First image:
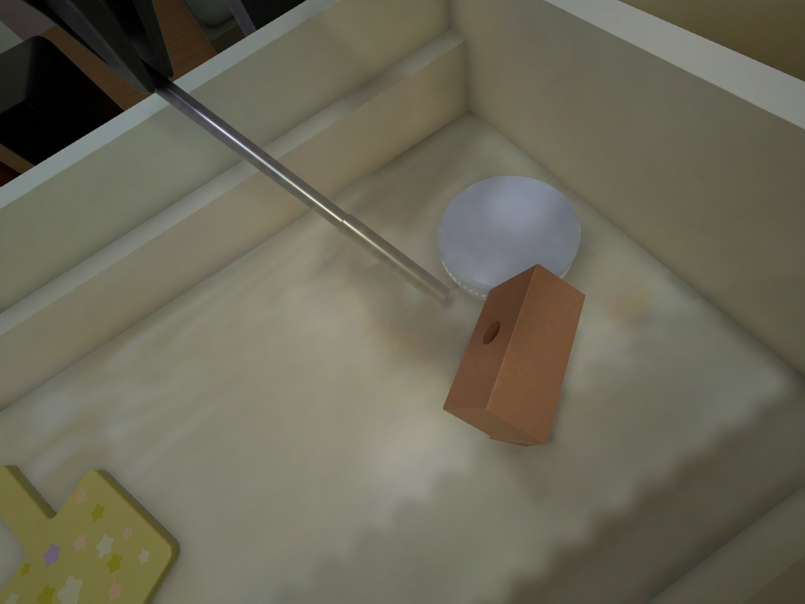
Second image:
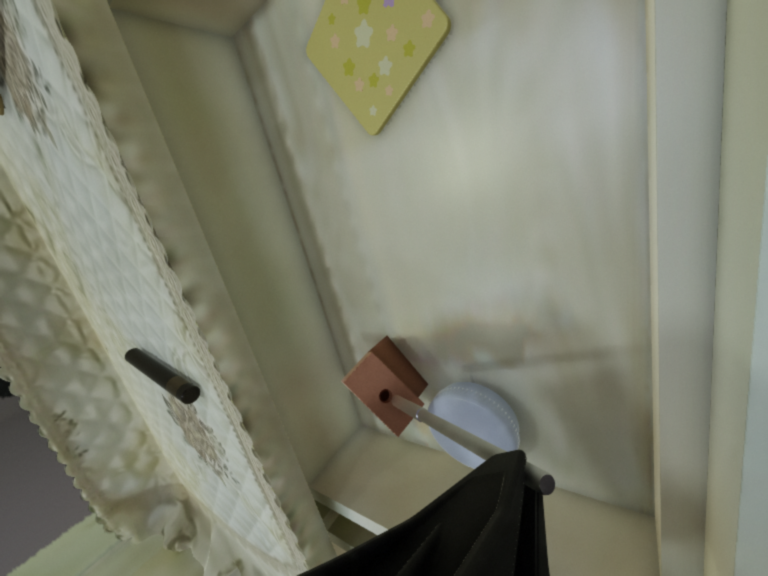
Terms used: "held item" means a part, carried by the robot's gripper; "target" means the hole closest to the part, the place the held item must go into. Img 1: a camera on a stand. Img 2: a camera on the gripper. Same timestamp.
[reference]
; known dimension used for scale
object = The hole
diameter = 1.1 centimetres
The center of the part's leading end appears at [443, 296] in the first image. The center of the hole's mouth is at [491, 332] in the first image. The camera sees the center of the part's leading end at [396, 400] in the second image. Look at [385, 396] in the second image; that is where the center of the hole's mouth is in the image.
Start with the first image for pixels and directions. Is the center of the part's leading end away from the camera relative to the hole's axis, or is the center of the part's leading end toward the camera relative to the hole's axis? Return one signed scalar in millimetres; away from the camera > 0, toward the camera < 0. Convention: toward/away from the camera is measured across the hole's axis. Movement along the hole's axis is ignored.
2
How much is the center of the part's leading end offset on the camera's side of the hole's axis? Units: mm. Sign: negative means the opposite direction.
-2
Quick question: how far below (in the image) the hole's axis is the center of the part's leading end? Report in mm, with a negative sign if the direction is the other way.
-2
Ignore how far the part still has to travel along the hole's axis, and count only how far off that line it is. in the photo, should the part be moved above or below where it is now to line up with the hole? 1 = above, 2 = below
2
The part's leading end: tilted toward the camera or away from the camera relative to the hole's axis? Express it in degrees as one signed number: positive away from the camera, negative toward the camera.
-3
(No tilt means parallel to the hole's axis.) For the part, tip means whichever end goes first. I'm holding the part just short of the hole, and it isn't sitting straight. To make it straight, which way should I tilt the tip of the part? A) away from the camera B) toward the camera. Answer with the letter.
A
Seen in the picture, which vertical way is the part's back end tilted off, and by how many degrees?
Up, 5°
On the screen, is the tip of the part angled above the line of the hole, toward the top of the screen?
No
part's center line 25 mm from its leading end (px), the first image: [394, 260]
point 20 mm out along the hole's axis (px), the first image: [451, 308]
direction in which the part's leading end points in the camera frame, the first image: [0.80, 0.59, 0.10]
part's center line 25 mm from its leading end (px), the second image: [408, 407]
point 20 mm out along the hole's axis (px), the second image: [391, 398]
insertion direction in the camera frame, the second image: [-0.21, 0.23, 0.95]
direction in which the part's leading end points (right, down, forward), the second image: [-0.28, 0.16, 0.95]
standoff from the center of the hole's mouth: 24 mm
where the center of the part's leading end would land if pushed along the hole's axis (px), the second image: [389, 397]
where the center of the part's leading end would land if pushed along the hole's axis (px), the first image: [492, 326]
